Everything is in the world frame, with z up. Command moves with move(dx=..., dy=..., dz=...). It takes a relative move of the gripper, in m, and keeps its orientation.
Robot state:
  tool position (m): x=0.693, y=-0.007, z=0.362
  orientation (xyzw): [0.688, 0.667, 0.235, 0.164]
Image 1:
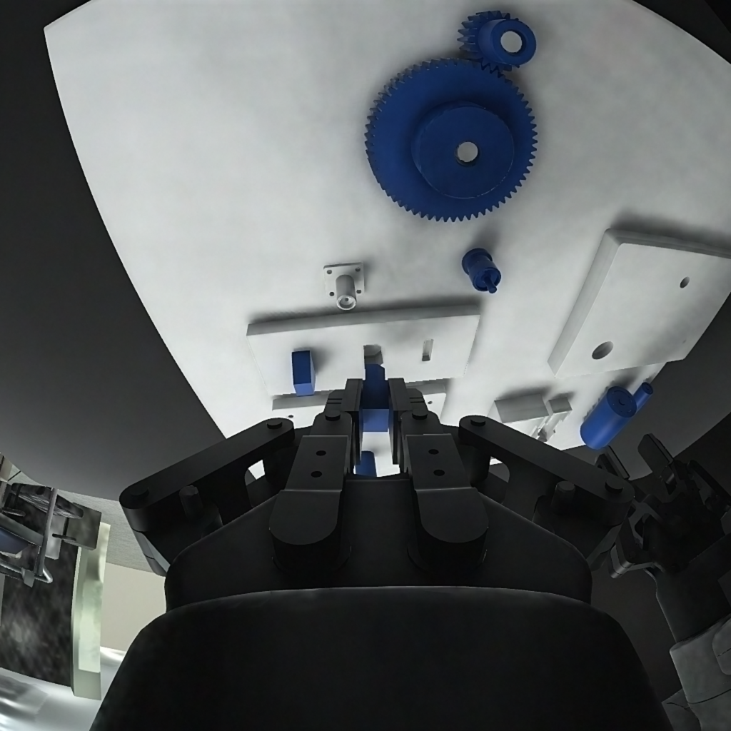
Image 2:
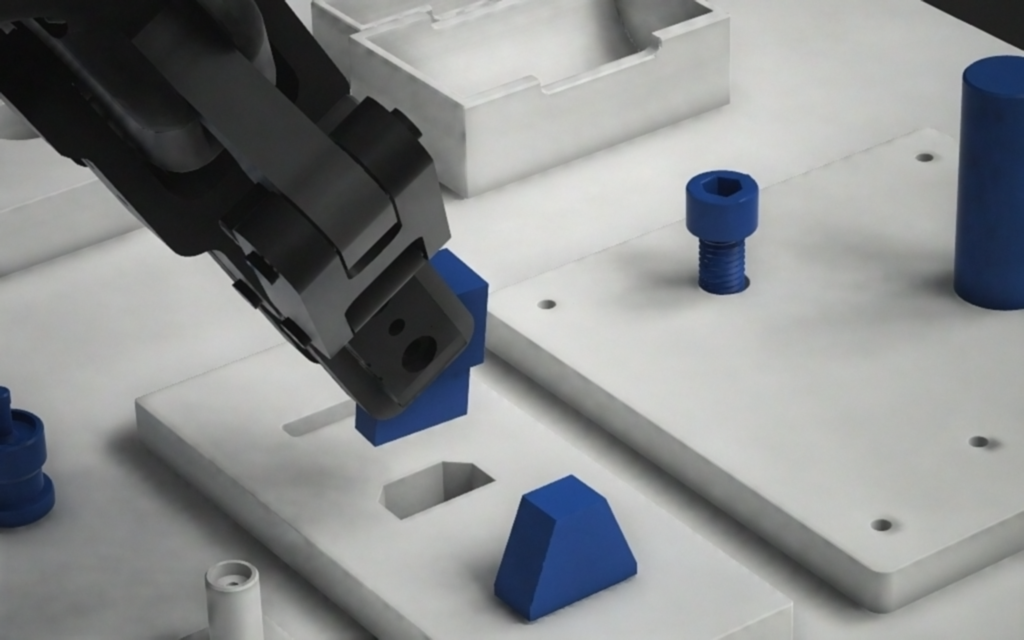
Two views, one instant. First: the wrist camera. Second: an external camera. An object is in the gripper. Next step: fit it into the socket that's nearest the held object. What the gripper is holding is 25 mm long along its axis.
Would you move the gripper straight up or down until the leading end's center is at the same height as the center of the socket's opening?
move(dx=0.000, dy=0.000, dz=-0.016)
